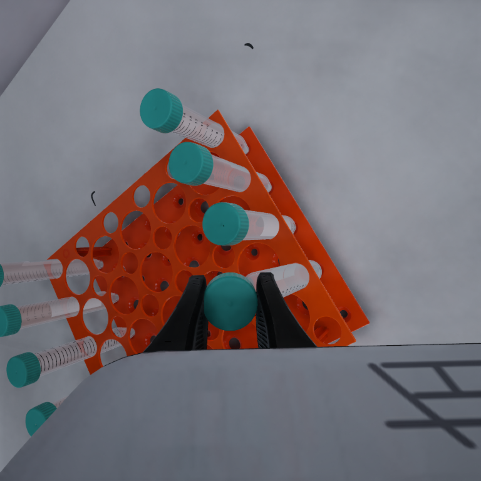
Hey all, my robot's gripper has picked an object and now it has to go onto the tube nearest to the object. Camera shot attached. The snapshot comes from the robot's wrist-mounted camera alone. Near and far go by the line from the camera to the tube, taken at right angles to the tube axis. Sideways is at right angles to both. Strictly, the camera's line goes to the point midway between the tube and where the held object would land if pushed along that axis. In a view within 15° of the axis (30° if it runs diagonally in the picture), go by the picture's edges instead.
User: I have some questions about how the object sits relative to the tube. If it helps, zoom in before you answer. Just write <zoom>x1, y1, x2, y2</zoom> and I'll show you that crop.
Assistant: <zoom>190, 230, 320, 360</zoom>
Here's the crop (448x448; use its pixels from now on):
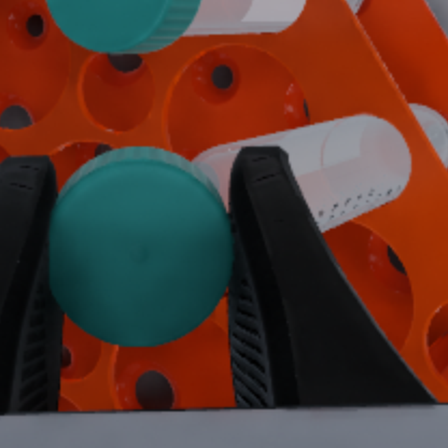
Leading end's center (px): [139, 237]
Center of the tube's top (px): [231, 205]
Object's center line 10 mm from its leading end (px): [138, 253]
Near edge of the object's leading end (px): [223, 200]
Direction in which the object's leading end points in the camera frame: [-0.02, -0.03, 1.00]
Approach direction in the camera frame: [0.43, -0.02, 0.90]
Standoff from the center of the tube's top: 27.3 mm
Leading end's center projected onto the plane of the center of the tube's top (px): [230, 205]
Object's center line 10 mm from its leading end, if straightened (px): [97, 251]
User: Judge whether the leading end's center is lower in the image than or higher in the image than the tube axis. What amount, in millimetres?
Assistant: 0.1 mm higher
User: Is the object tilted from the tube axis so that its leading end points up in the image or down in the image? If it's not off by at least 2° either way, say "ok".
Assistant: Up
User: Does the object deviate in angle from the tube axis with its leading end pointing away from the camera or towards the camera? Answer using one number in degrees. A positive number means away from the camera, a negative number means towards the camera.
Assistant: 25
